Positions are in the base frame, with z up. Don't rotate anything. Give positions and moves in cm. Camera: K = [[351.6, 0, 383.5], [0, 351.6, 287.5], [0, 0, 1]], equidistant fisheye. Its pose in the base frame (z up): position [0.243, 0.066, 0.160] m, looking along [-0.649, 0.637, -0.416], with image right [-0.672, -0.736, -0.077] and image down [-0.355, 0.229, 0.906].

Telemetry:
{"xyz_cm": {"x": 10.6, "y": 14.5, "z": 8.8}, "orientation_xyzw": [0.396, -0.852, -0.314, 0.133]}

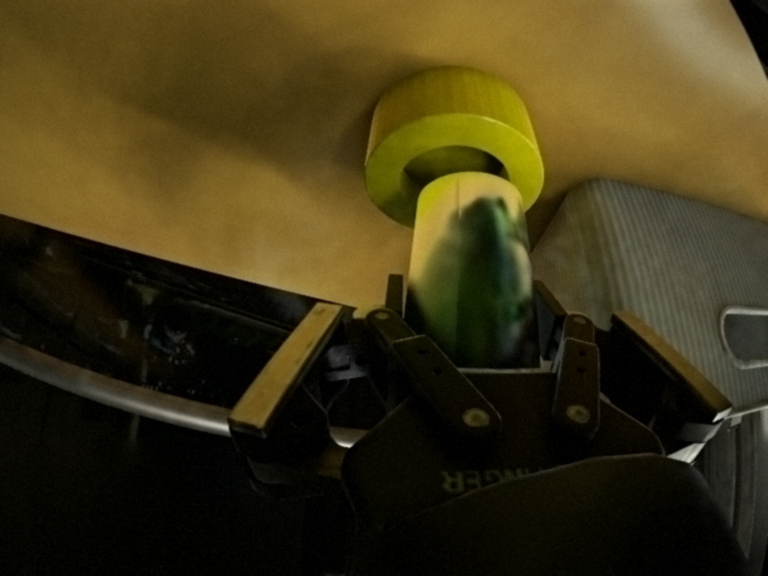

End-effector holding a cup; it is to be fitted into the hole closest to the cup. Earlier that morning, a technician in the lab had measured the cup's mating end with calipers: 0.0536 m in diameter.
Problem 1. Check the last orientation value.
[0.396, -0.852, -0.314, 0.133]

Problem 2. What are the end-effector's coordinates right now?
{"x": 10.6, "y": 14.5, "z": 8.8}

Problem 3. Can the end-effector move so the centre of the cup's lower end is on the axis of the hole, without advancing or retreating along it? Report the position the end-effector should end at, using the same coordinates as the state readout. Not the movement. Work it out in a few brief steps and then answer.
Now at {"x": 10.6, "y": 14.5, "z": 8.8}
Move by {"x": 0.6, "y": 0.5, "z": 0.0}
x: 10.6 + 0.6 = 11.2
y: 14.5 + 0.5 = 15.0
z: 8.8 + 0.0 = 8.8
Answer: {"x": 11.2, "y": 15.0, "z": 8.8}
